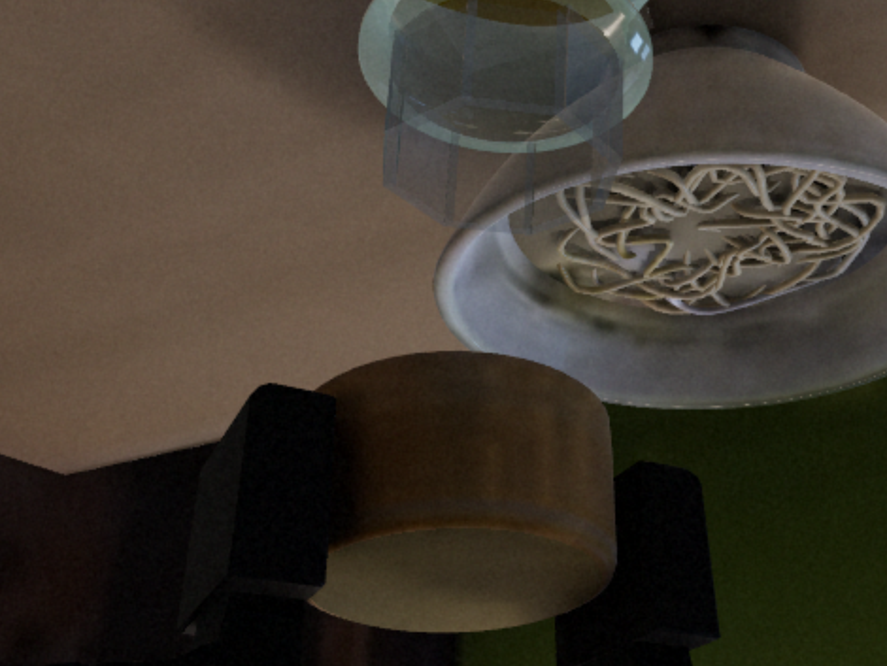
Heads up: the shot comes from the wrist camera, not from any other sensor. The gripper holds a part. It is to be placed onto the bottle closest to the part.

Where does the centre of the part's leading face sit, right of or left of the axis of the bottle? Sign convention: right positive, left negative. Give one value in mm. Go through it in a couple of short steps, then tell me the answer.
Leading end at (452, 431), bottle at (498, 172)
Gap along the axis ≈ 27.4 mm
Pushed straight on, it lands at (469, 196)
Its miss has a component of 27.6 px left
Scale that way ≈ 9.36 px/mm
Offset = 27.6 / 9.36 = 2.9 mm
=> -2.9

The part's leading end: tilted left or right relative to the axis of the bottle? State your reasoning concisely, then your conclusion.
Leading end at (452, 431)
10 mm back along its center line: (453, 524)
If it were straight, that would be at (445, 528)
The difference has a component of 8.3 px right
At about 10.41 px/mm, that's 8.3 / 10.41 = 0.8 mm
Its rear end leans asin(0.8 / 10) = 5° that way, so its leading end points left
=> Left

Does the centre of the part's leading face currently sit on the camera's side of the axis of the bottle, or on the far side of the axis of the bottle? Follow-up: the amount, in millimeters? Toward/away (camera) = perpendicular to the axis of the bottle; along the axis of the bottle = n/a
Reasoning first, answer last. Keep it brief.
Leading end at (452, 431), bottle at (498, 172)
Gap along the axis ≈ 27.4 mm
Pushed straight on, it lands at (469, 196)
Its miss has a component of 26.2 px away from the camera
Scale that way ≈ 5.17 px/mm
Offset = 26.2 / 5.17 = 5.1 mm
=> 5.1 mm to the far side

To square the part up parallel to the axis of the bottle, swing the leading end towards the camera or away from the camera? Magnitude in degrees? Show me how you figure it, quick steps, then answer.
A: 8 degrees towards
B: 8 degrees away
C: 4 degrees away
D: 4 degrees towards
Leading end at (452, 431)
10 mm back along its center line: (453, 524)
If it were straight, that would be at (445, 528)
The difference has a component of 3.8 px towards the camera
At about 2.76 px/mm, that's 3.8 / 2.76 = 1.4 mm
Its rear end leans asin(1.4 / 10) = 8° that way, so its leading end points away from the camera
=> A
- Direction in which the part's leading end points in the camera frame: [-0.05, -0.88, 0.48]
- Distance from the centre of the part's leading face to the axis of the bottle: 5.9 mm
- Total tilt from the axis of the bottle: 9 degrees
